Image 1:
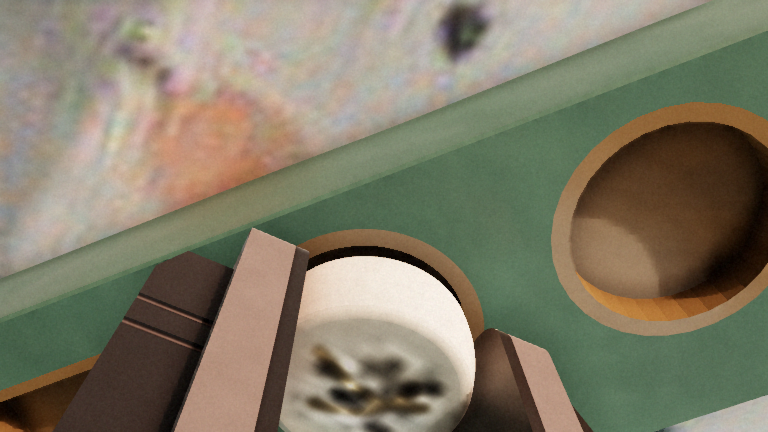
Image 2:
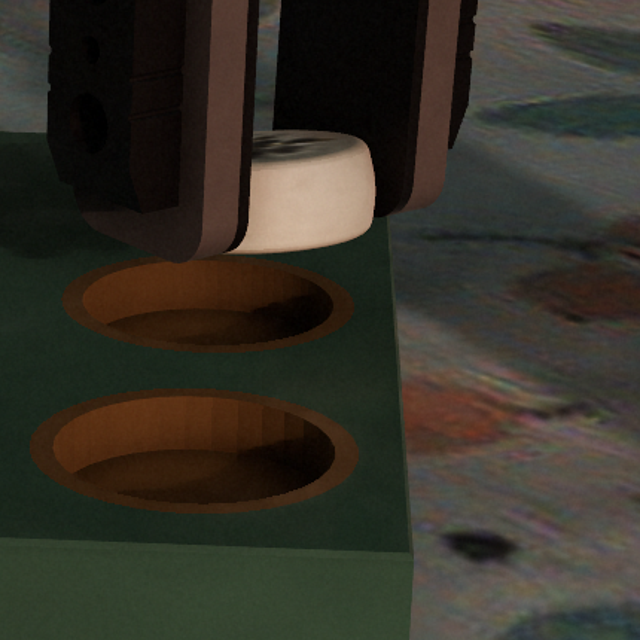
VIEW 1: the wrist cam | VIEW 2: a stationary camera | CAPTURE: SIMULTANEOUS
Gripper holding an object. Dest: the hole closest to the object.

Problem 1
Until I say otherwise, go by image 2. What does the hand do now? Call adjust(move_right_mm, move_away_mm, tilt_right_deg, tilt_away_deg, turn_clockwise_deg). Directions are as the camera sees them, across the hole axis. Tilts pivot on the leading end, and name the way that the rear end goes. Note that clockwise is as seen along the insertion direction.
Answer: adjust(-6.4, 3.3, 5, -7, 0)
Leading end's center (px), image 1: (369, 332)
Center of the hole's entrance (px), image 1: (363, 339)
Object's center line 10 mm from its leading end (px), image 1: (363, 393)
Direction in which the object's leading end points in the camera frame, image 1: [0.04, -0.52, 0.85]
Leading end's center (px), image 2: (266, 235)
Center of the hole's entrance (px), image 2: (208, 301)
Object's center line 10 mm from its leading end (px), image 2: (261, 146)
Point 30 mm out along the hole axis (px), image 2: (215, 45)
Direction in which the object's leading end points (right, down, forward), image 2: [0.06, 0.96, 0.28]
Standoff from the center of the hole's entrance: 9 mm
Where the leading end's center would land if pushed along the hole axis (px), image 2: (263, 312)
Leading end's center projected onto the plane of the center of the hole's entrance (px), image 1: (367, 294)

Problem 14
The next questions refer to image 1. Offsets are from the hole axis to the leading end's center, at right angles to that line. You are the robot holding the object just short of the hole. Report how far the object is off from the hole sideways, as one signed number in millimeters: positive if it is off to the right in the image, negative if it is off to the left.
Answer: +1 mm
